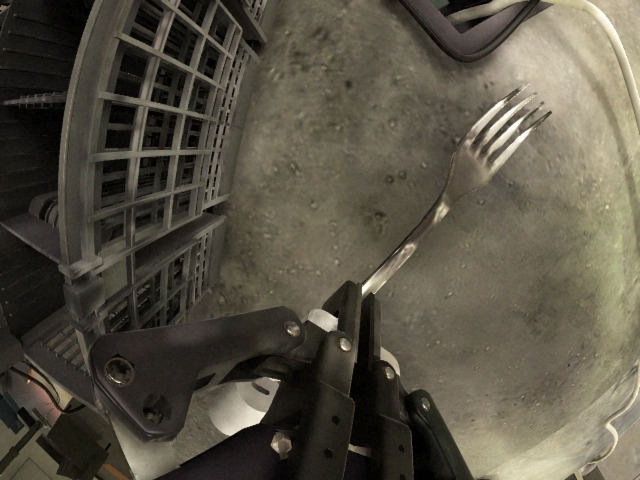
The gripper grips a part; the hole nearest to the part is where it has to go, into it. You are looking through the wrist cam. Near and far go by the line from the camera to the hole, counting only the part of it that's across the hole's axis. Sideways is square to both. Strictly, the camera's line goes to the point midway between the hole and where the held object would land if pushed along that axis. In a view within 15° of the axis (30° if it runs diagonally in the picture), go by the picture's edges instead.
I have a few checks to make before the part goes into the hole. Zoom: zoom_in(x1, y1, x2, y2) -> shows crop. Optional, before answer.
zoom_in(200, 330, 300, 430)
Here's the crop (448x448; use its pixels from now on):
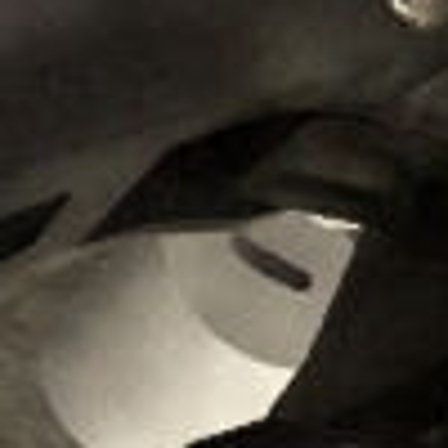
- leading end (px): [318, 219]
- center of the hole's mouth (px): [269, 264]
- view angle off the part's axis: 46 degrees
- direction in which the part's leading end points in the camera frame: [-0.62, 0.74, 0.28]
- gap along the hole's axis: 17.2 mm
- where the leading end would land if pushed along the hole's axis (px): [256, 276]

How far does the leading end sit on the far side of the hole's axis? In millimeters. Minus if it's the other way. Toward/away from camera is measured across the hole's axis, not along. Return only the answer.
-3.6

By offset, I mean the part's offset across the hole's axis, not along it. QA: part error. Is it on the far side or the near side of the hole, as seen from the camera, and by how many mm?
Near side, 3.6 mm
